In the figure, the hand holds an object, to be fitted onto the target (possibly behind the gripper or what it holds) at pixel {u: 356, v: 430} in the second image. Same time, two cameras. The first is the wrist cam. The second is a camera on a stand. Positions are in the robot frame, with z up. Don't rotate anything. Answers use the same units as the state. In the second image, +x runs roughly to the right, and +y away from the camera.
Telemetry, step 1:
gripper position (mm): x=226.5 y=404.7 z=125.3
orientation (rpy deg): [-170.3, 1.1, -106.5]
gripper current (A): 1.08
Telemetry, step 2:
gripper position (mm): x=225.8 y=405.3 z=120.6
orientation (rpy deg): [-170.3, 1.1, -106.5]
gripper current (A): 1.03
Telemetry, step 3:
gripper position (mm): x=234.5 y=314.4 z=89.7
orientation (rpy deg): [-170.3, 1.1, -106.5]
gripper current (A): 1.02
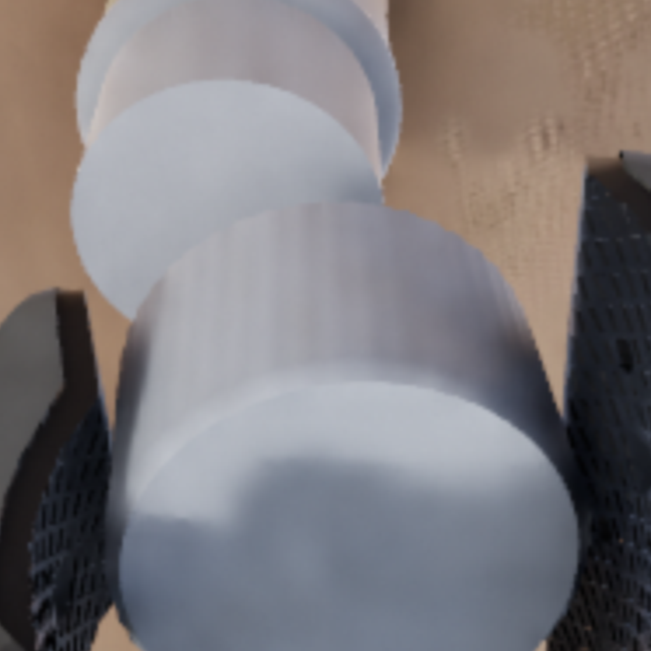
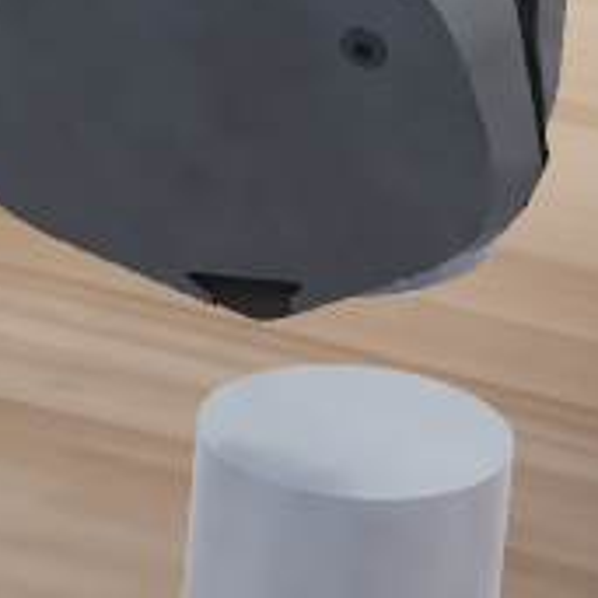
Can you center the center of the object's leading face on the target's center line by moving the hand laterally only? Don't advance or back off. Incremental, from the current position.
x=4.4 y=9.1 z=0.0

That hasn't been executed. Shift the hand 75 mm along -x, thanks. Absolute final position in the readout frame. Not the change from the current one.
x=159.5 y=314.4 z=89.7

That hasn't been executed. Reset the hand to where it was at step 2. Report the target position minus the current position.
x=-8.7 y=90.9 z=30.9
